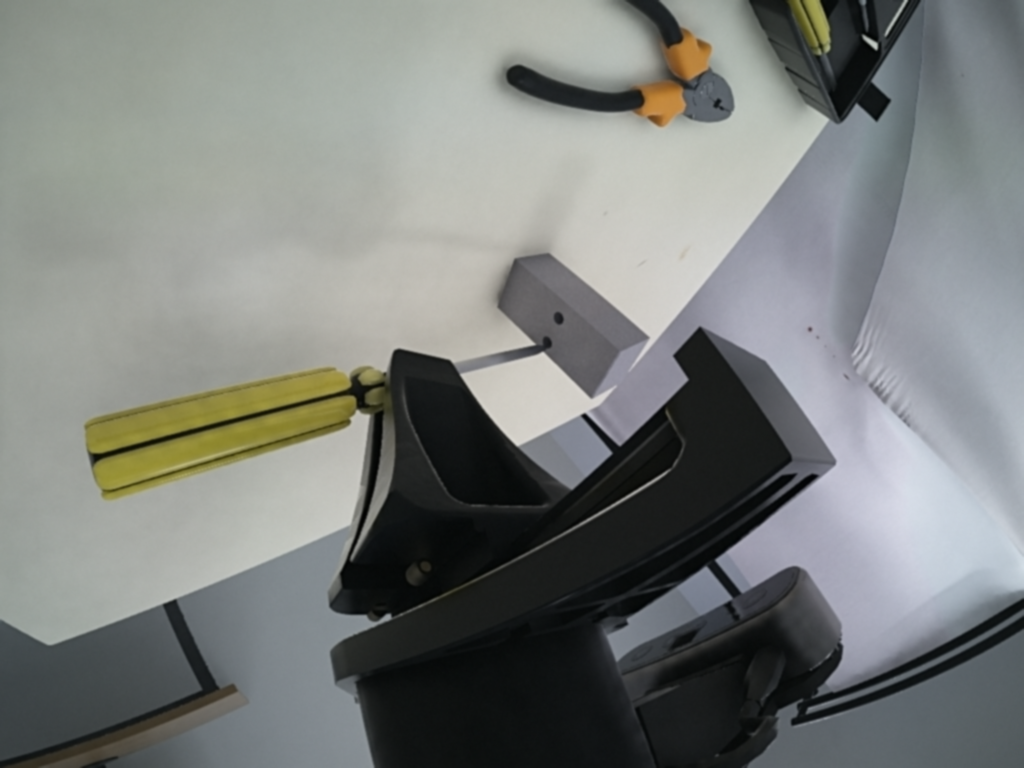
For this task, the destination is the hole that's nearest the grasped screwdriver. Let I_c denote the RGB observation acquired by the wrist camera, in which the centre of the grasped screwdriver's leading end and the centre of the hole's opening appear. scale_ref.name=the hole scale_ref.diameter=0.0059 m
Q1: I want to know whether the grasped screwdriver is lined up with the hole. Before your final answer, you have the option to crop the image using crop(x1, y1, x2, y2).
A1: crop(460, 280, 560, 380)
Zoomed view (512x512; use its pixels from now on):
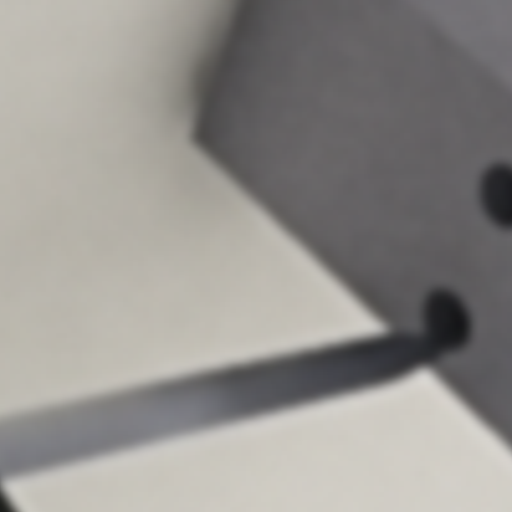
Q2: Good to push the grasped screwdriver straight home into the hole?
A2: No. Swing the grasped screwdriver's tail end 4° down in the image and 13° away from the camera, pivoting on its leading end. Move the grasped screwdriver 2 mm up in the image. Then push it straight in.
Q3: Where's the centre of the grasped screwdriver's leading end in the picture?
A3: (439, 346)
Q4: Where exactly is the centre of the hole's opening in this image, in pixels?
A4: (446, 320)
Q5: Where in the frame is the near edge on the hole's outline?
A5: (468, 311)
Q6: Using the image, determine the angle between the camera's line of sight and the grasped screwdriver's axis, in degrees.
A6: 33°
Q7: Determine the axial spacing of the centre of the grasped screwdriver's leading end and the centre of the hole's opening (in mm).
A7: 2 mm
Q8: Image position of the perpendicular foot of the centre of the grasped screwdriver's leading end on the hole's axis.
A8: (433, 324)
